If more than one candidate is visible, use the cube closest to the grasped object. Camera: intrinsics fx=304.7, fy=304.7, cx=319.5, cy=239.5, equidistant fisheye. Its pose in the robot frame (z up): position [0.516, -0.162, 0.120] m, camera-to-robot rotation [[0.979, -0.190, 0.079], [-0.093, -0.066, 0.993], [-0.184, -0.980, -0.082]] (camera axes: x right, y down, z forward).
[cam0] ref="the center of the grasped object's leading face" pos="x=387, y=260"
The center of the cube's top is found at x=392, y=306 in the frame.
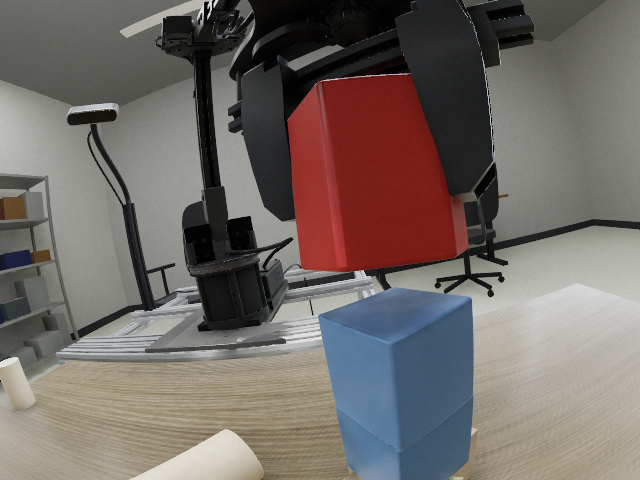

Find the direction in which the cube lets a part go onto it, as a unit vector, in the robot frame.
[0.00, 0.00, -1.00]

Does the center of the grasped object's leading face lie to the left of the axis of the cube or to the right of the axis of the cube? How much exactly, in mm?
0.3 mm right

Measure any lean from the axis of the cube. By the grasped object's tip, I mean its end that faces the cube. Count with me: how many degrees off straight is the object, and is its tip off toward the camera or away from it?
7 degrees, toward the camera.

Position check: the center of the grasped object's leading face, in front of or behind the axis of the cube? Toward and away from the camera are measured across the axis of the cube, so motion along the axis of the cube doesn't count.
behind

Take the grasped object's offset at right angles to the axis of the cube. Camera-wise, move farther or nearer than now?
Nearer

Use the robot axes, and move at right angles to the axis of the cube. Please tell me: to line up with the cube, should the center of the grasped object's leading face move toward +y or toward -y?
-y

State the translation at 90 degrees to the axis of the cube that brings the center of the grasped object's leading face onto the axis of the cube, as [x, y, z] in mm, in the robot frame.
[-0.8, -1.7, 0.0]

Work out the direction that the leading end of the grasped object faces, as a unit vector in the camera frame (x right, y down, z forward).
[0.12, 0.99, -0.02]

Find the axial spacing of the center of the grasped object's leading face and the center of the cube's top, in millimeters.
11.9

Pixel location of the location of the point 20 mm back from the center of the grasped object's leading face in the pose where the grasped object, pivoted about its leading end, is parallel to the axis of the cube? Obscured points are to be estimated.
x=373, y=182

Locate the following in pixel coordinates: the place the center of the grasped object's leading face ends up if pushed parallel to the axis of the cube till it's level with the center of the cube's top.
x=393, y=304
